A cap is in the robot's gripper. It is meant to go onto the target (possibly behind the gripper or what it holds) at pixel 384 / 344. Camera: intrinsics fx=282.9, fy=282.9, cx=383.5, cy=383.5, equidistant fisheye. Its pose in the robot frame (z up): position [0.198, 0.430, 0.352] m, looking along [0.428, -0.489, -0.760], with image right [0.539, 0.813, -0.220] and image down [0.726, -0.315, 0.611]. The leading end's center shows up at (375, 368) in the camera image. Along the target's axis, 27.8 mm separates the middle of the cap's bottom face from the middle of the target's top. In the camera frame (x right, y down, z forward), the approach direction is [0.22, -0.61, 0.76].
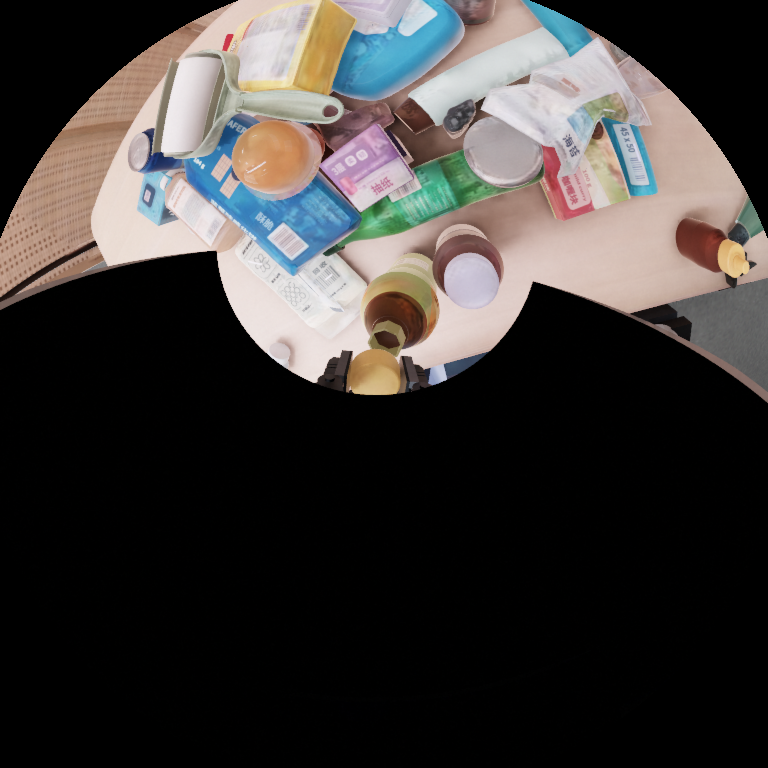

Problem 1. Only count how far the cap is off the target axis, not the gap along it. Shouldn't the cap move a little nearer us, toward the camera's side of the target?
Yes
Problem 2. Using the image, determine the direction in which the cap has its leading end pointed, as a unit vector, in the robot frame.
[-0.13, -0.19, -0.97]
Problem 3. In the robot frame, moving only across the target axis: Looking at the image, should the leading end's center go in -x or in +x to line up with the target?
-x
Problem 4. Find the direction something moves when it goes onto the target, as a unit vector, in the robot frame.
[0.00, 0.00, -1.00]
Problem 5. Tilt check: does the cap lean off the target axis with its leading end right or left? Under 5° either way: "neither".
Left
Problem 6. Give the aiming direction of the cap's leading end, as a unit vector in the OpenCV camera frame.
[-0.01, -0.63, 0.78]
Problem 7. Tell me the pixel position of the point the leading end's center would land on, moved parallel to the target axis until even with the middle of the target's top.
(384, 346)
